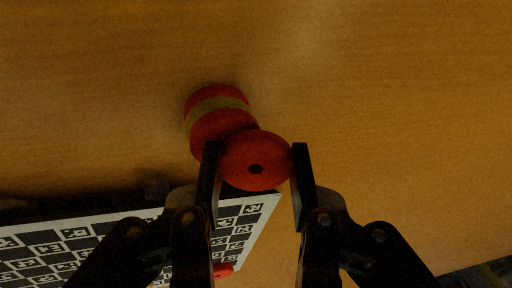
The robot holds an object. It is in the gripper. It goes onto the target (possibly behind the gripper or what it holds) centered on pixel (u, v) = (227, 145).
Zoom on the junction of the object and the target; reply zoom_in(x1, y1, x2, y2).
zoom_in(170, 40, 350, 220)
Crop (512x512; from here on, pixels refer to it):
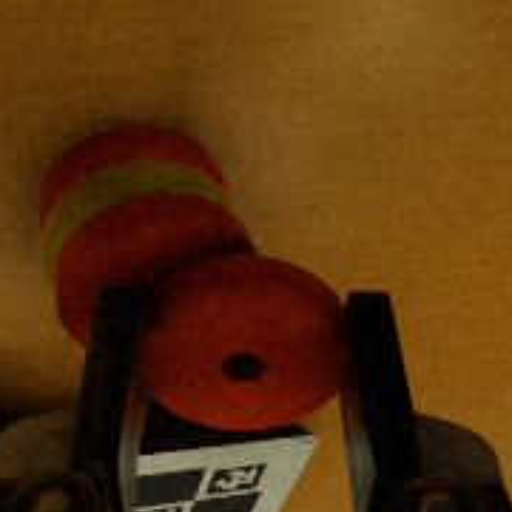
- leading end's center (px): [243, 329]
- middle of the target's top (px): [163, 300]
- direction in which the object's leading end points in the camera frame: [0.00, -0.69, 0.72]
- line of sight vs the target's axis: 49.7°
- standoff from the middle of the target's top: 8 mm
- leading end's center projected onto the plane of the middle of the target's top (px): [233, 299]

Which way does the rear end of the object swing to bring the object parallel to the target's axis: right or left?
right

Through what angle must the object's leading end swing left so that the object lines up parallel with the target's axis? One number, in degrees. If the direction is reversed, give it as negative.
13.7

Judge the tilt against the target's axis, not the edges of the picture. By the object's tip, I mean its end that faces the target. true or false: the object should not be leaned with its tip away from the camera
true

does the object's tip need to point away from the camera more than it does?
no

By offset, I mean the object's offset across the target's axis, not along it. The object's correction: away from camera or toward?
Toward the camera.

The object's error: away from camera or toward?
Away from the camera.

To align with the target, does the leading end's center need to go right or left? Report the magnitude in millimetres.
12 mm left

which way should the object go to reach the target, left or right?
left
